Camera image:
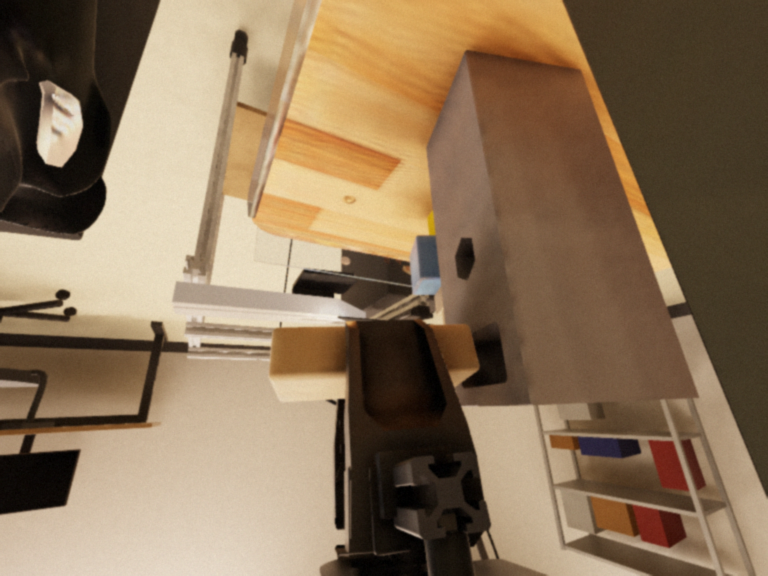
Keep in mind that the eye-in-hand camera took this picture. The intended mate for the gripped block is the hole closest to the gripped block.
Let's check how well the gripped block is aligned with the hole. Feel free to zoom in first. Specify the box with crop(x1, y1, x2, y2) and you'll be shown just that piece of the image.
crop(230, 176, 630, 576)
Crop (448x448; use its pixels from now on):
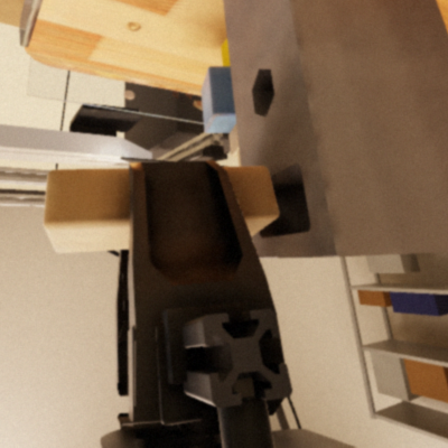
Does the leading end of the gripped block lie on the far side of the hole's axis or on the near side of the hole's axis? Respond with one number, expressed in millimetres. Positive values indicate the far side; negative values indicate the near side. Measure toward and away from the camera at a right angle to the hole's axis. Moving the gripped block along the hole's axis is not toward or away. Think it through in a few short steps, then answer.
Leading end at (257, 206), hole at (278, 204)
Gap along the axis ≈ 2.8 mm
Pushed straight in, it lands at (265, 206)
Its miss has a component of 12.7 px to the far side
Scale that way ≈ 1.48 px/mm
Offset = 12.7 / 1.48 = 8.6 mm
Answer: 8.6
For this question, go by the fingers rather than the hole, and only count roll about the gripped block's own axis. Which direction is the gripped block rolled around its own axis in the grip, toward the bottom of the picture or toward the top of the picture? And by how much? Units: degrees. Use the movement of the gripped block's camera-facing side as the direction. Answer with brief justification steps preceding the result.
Across its leading end, its midline runs from (252, 183) to (262, 231)
Square in the fingers, that would run from (251, 183) to (262, 231)
So it's rolled about 1° toward the bottom of the picture
Answer: Down, 1°
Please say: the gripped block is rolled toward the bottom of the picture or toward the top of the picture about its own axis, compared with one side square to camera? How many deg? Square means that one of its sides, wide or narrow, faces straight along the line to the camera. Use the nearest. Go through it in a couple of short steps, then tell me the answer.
Across its leading end, its midline runs from (252, 183) to (262, 231)
Square to the camera, that would run from (254, 181) to (259, 232)
So it's rolled about 18° toward the top of the picture
Answer: Up, 18°
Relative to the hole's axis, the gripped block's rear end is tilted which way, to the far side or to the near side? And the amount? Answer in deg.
0°
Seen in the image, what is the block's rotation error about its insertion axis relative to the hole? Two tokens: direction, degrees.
anticlockwise 11
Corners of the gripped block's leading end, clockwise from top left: (269, 164), (283, 217), (246, 243), (237, 198)
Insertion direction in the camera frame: [0.98, 0.03, 0.18]
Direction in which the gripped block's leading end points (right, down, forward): [0.98, 0.01, 0.19]
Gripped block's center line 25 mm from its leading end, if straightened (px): (178, 207)
